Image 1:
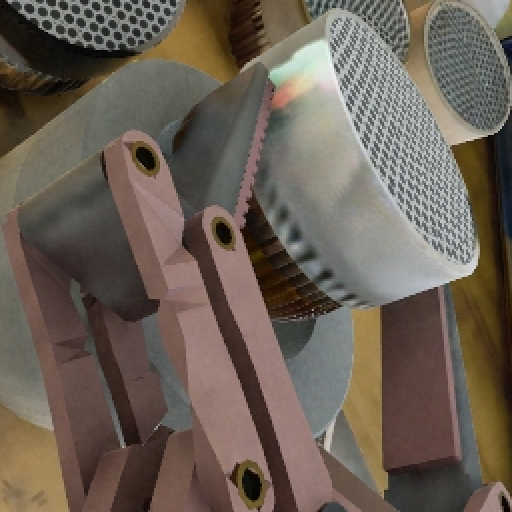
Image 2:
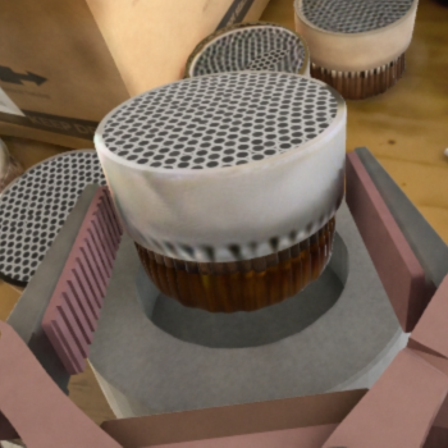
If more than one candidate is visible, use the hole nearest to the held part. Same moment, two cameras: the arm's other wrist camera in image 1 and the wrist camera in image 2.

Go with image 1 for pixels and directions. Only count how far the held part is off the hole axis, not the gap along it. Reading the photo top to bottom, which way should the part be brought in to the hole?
Toward the bottom

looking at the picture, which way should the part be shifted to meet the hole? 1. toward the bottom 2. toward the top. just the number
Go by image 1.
1

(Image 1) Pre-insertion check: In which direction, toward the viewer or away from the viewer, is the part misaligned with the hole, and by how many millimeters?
Away from the viewer, 7 mm

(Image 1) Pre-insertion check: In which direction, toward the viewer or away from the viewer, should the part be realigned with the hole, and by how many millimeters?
Toward the viewer, 7 mm

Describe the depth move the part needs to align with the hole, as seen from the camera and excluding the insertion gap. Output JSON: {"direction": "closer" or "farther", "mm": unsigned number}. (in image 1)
{"direction": "closer", "mm": 7}
